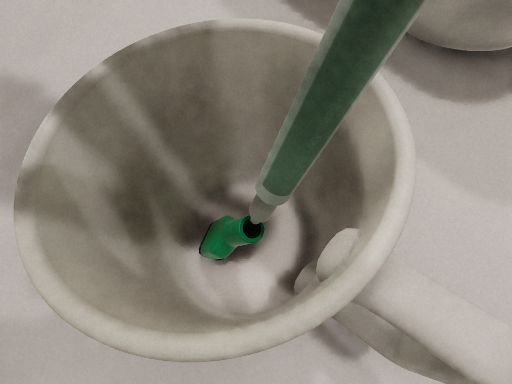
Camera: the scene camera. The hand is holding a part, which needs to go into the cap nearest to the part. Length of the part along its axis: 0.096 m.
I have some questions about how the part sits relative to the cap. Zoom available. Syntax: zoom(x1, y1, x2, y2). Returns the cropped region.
zoom(210, 160, 340, 290)
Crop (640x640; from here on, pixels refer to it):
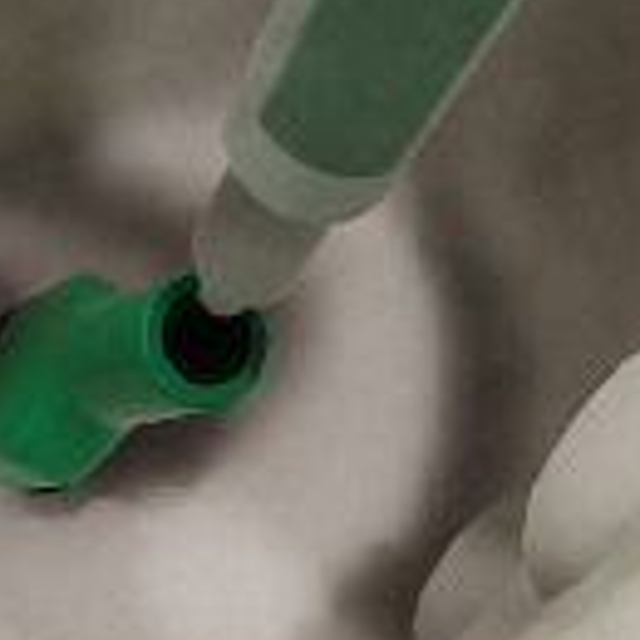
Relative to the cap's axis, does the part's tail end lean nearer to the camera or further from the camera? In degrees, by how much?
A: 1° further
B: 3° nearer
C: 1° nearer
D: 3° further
B
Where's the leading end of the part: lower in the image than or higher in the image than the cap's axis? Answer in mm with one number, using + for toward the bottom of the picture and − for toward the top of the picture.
-1.4
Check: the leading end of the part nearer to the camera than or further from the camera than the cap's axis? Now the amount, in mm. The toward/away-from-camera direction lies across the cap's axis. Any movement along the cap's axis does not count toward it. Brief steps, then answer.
Leading end at (211, 313), cap at (207, 336)
Gap along the axis ≈ 7.1 mm
Pushed straight in, it lands at (170, 327)
Its miss has a component of 32.9 px nearer to the camera
Scale that way ≈ 12.72 px/mm
Offset = 32.9 / 12.72 = 2.6 mm
Answer: 2.6 mm nearer
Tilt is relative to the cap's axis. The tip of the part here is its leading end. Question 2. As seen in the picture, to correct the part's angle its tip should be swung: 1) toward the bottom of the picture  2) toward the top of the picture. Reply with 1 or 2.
2
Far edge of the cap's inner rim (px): (250, 322)
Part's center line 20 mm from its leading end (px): (301, 159)
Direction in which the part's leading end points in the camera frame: [-0.26, 0.52, 0.82]
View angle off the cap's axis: 26°
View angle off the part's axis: 29°
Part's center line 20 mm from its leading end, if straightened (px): (363, 261)
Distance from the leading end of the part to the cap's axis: 3.0 mm
